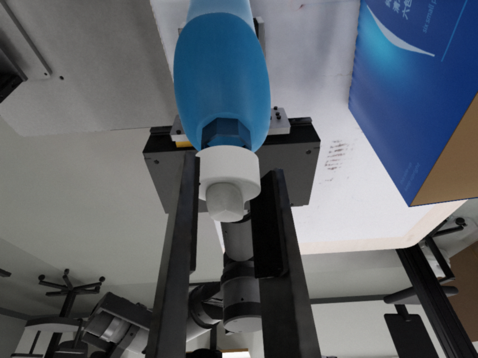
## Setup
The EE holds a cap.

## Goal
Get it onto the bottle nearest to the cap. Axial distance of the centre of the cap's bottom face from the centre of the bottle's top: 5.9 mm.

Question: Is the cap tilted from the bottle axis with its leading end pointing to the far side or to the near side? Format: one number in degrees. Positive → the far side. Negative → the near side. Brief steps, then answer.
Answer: Leading end at (226, 162)
20 mm back along its center line: (225, 201)
If it were straight, that would be at (226, 195)
The difference has a component of 7.1 px to the far side
At about 1.29 px/mm, that's 7.1 / 1.29 = 5.5 mm
Its tail end leans asin(5.5 / 20) = 16° that way, so its leading end points to the near side
Answer: -16
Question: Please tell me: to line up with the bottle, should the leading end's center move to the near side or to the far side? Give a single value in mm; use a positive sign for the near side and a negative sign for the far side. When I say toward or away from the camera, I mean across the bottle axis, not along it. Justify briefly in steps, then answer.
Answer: Leading end at (226, 162), bottle at (226, 153)
Gap along the axis ≈ 5.9 mm
Pushed straight on, it lands at (226, 153)
Its miss has a component of 0.1 px to the far side
Scale that way ≈ 1.42 px/mm
Offset = 0.1 / 1.42 = 0.1 mm
Answer: 0.1
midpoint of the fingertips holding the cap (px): (228, 175)
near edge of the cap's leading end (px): (225, 145)
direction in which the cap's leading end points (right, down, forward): [-0.01, -0.92, 0.40]
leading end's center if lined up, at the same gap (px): (226, 162)
